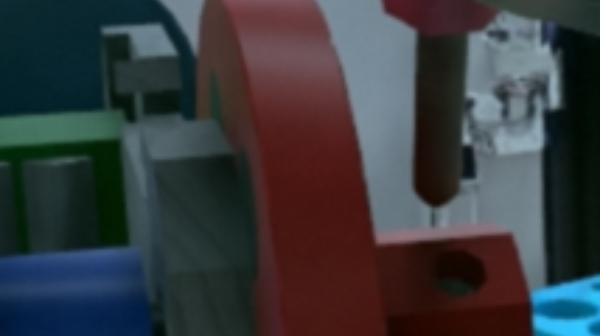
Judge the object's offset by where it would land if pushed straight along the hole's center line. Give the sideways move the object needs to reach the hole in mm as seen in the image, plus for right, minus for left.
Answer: +3.6 mm

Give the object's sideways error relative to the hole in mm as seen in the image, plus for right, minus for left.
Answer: -3.6 mm

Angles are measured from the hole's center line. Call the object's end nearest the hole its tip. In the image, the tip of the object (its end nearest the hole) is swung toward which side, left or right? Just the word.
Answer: right

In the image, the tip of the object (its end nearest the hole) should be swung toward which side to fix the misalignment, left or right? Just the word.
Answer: left

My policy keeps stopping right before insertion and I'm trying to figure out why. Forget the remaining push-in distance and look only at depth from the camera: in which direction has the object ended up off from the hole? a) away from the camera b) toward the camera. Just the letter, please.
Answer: a

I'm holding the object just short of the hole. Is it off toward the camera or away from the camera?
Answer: It's off away from the camera.
